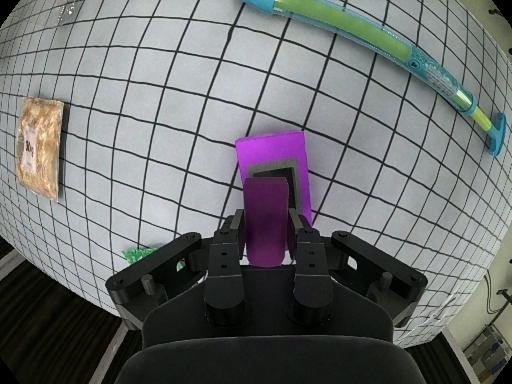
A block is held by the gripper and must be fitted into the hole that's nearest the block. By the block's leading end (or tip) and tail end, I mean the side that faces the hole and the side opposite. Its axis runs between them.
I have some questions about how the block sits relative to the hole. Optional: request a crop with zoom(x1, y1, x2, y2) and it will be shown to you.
zoom(190, 150, 340, 300)
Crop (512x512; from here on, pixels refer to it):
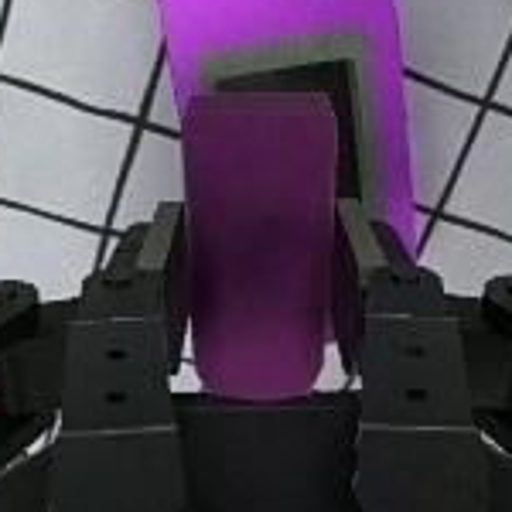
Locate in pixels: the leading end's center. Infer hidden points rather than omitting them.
[257, 219]
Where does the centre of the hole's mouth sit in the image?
[301, 197]
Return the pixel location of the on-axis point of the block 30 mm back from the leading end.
[258, 286]
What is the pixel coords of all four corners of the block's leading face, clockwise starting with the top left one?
[186, 91], [327, 91], [317, 328], [195, 329]
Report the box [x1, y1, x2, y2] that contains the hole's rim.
[211, 57, 377, 317]
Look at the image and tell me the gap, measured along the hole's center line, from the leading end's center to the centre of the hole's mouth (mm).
6.9 mm
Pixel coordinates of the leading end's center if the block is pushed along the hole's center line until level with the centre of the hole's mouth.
[256, 208]
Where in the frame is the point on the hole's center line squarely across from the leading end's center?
[303, 208]
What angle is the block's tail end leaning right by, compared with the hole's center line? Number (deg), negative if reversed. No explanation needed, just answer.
-0.6
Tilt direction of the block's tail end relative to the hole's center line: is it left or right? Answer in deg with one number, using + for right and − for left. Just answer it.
-0.6
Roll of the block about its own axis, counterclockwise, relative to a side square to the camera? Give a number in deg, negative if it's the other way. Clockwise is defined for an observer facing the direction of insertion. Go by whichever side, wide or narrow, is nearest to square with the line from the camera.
-1.2
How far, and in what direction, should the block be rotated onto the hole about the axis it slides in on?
8.2 degrees counterclockwise
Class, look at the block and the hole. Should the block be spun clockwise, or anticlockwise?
anticlockwise
